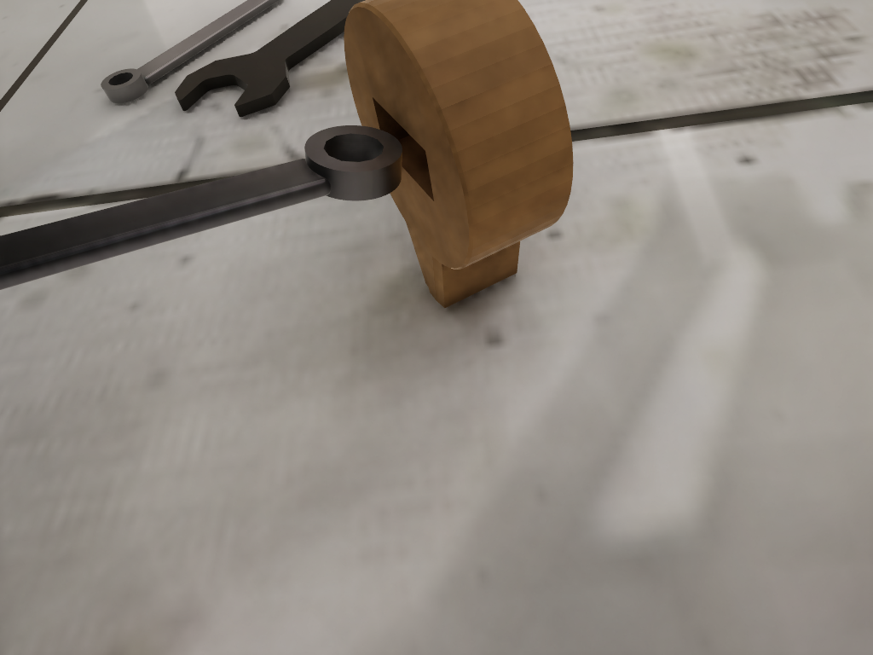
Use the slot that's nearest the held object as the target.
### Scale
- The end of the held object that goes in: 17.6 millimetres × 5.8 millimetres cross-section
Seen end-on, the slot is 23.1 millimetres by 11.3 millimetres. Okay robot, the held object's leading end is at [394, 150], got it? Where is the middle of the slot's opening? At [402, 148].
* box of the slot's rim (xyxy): [372, 97, 434, 202]
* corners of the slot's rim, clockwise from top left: [372, 97], [425, 150], [434, 202], [383, 146]
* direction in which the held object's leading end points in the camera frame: [0.81, -0.36, 0.46]
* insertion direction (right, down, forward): [0.88, -0.43, 0.21]
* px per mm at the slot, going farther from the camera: 1.4
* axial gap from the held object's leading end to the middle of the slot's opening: 1.7 mm
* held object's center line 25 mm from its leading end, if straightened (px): [273, 201]
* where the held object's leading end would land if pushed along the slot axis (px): [402, 147]
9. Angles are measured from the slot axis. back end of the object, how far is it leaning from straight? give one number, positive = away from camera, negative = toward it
-14°
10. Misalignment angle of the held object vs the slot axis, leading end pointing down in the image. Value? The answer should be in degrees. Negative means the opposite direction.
6
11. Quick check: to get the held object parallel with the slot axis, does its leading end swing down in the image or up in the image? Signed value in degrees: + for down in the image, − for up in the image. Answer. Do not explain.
-6
